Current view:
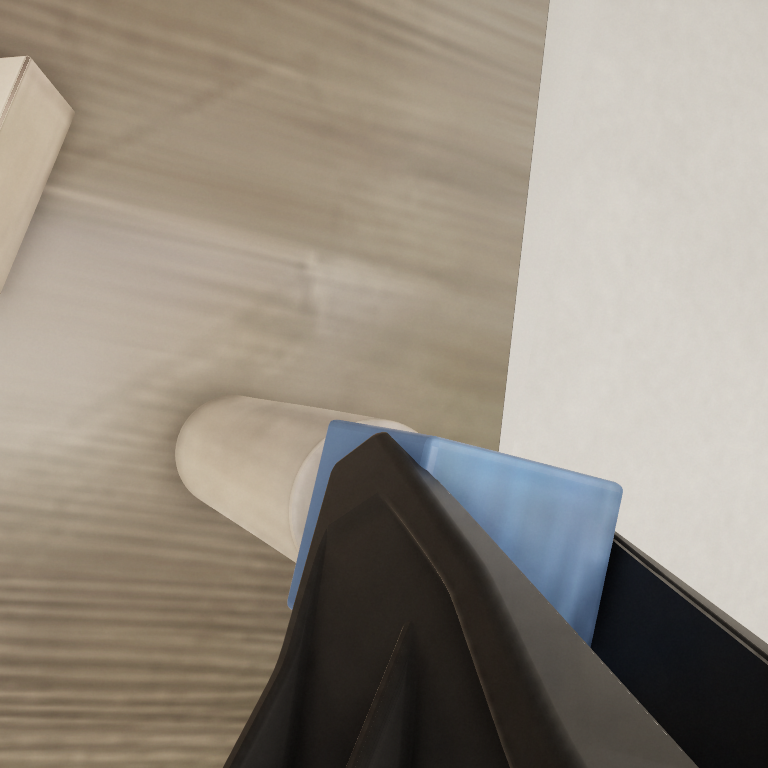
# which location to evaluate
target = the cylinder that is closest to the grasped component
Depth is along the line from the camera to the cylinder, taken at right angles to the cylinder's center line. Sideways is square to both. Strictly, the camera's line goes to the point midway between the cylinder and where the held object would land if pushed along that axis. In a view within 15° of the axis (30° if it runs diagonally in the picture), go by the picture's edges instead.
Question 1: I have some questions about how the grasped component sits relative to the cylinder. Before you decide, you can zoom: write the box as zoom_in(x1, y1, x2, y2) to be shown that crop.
zoom_in(160, 340, 530, 710)
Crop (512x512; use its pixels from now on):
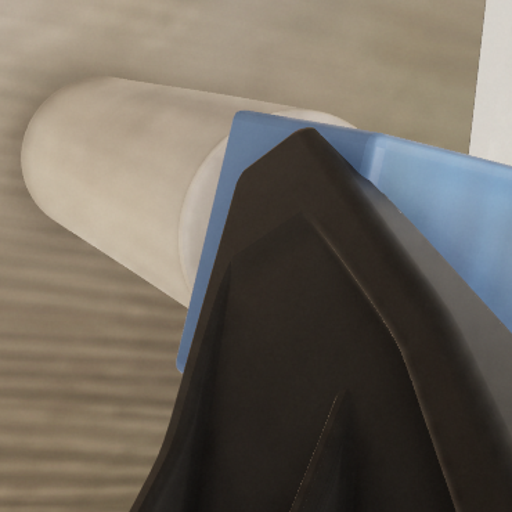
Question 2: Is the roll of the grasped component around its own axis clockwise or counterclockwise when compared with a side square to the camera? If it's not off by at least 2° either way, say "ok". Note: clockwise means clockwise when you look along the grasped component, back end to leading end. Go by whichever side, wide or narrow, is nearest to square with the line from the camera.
counterclockwise
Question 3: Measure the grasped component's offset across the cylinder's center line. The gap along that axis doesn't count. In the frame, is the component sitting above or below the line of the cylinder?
Below
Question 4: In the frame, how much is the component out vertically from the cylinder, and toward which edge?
2 mm, toward the bottom edge
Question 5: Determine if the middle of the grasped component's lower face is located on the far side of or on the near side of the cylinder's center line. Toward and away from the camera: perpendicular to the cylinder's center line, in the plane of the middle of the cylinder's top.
near side
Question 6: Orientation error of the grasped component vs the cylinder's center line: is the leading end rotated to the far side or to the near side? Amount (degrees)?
near side, 1°
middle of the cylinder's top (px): [296, 229]
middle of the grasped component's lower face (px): [327, 261]
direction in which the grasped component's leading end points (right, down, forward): [-0.45, -0.03, 0.89]
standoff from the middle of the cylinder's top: 1.8 cm
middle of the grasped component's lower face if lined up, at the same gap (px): [364, 255]
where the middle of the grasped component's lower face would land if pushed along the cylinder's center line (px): [262, 234]
